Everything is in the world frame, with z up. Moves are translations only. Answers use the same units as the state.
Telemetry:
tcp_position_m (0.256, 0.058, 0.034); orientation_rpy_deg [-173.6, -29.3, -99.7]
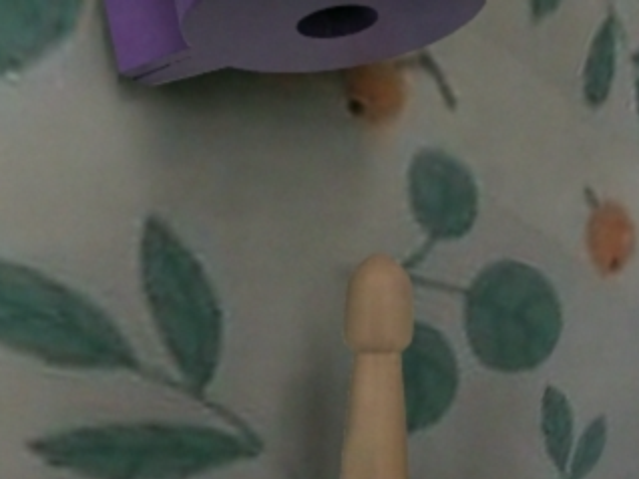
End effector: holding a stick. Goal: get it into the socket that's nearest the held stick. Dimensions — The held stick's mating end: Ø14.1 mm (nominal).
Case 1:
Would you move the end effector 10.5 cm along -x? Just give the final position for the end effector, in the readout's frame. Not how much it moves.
(0.151, 0.058, 0.034)
